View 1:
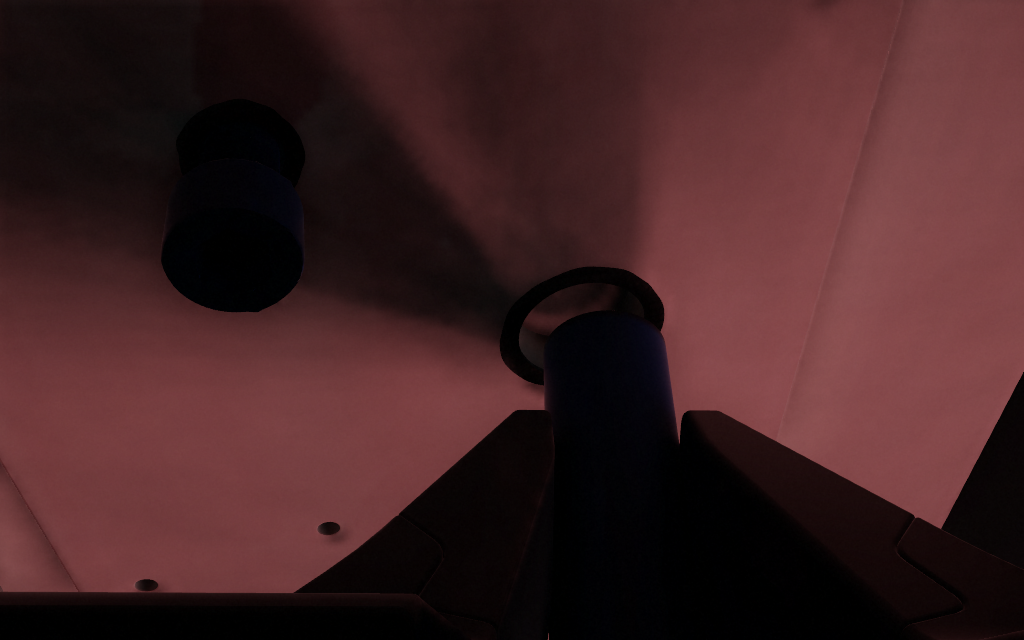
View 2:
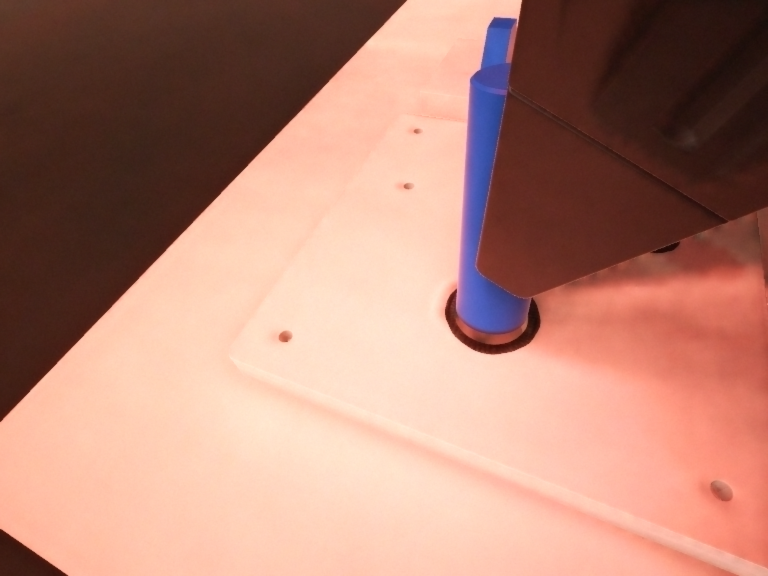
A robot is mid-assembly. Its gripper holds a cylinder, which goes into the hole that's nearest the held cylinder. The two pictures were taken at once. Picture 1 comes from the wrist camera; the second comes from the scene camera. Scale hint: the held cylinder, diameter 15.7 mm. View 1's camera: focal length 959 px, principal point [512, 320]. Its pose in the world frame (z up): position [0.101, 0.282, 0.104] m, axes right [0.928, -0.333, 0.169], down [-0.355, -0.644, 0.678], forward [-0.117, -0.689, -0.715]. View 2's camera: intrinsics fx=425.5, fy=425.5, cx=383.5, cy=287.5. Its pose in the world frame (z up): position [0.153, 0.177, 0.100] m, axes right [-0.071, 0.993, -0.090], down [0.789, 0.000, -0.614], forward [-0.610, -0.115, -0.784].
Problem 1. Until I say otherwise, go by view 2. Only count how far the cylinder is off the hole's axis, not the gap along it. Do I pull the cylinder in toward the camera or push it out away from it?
Push it out away from the camera, 2.0 mm.
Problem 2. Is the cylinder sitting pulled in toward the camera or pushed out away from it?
Pulled in toward the camera, 2.0 mm.
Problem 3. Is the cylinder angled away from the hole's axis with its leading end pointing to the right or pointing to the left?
Right
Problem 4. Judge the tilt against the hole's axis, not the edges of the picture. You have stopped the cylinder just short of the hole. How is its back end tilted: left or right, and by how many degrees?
Left, 2°
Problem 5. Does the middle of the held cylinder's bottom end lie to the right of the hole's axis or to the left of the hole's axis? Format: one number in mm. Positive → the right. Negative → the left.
0.0
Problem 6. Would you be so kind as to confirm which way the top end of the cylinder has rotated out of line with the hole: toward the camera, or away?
Away
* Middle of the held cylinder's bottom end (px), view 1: [604, 349]
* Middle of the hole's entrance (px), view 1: [582, 331]
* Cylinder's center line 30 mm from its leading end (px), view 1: [620, 557]
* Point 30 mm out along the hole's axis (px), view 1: [643, 519]
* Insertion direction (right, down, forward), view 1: [-0.17, -0.68, 0.72]
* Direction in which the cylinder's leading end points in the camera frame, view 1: [0.01, -0.73, 0.69]
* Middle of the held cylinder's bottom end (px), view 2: [491, 310]
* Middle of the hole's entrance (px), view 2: [490, 313]
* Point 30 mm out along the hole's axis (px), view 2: [508, 218]
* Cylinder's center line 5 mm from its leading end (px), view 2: [493, 293]
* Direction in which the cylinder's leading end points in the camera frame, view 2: [0.07, 0.75, 0.66]
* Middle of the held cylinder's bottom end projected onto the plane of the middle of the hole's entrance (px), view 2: [489, 319]
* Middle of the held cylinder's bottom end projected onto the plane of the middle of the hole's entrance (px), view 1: [597, 329]
